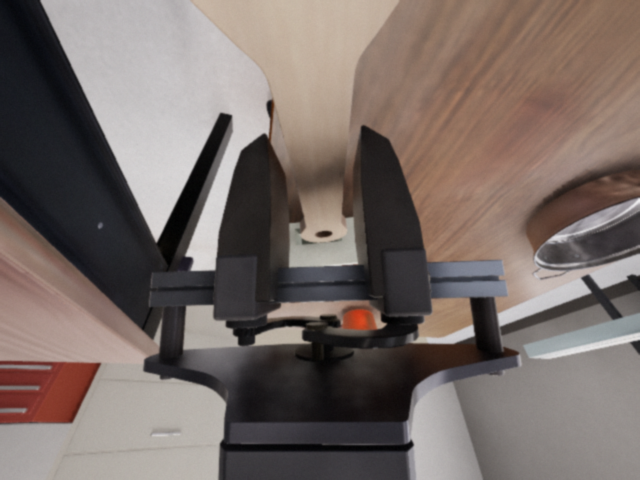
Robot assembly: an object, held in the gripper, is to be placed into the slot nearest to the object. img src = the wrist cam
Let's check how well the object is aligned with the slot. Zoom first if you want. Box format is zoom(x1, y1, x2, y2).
zoom(250, 140, 410, 300)
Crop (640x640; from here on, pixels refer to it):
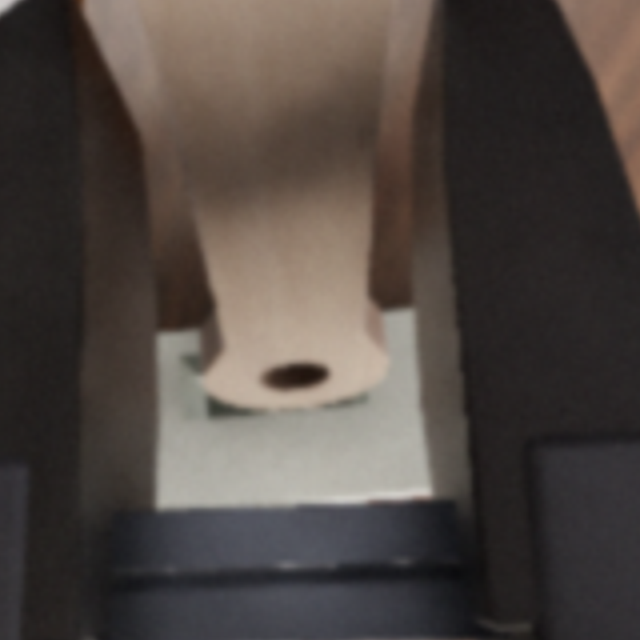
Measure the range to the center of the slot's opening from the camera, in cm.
14.6 cm
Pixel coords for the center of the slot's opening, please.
(273, 379)
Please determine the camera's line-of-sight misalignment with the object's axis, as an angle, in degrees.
21
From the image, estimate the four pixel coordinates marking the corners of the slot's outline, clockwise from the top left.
(178, 355), (362, 337), (369, 403), (183, 421)
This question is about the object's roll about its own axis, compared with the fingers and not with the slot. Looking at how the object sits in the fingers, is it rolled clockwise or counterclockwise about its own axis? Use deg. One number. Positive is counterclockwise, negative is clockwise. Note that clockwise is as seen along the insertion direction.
4
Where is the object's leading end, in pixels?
(296, 386)
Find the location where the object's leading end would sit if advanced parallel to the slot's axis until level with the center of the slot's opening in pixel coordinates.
(297, 391)
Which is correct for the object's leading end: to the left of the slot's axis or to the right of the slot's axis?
Right
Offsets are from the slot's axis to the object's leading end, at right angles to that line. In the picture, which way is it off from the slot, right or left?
right
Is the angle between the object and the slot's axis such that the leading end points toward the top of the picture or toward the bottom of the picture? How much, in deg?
13° down
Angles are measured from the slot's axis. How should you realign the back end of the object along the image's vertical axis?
Tilt it down
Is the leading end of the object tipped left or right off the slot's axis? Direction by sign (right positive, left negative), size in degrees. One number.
1
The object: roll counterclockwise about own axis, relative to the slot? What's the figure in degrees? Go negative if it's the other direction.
0
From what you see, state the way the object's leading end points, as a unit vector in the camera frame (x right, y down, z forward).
[0.05, 0.34, 0.94]
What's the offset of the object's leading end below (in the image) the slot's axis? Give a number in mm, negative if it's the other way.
1.8
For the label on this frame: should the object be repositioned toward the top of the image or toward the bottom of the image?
Top
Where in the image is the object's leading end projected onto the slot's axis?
(271, 374)
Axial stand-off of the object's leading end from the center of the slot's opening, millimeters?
Hard to tell when looking along the axis: probably 1 to 16 mm. A side view would help.
